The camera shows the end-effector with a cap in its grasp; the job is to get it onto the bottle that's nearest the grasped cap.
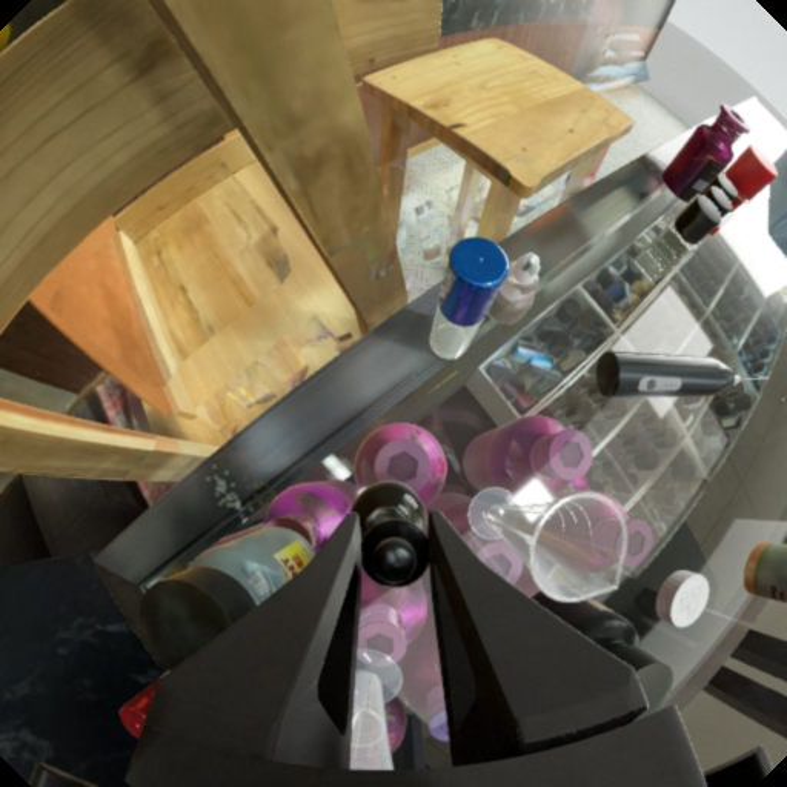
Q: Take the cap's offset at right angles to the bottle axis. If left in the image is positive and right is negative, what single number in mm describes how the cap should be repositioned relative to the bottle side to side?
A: +3.6 mm
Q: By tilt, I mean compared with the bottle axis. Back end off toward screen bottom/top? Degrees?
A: Toward screen top, 6°
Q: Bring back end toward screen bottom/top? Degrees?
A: Toward screen bottom, 6°
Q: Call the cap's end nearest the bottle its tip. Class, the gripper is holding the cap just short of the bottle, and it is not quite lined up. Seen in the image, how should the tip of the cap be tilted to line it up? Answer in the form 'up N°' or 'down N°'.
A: up 6°
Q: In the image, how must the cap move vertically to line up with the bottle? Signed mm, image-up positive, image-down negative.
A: +4.1 mm
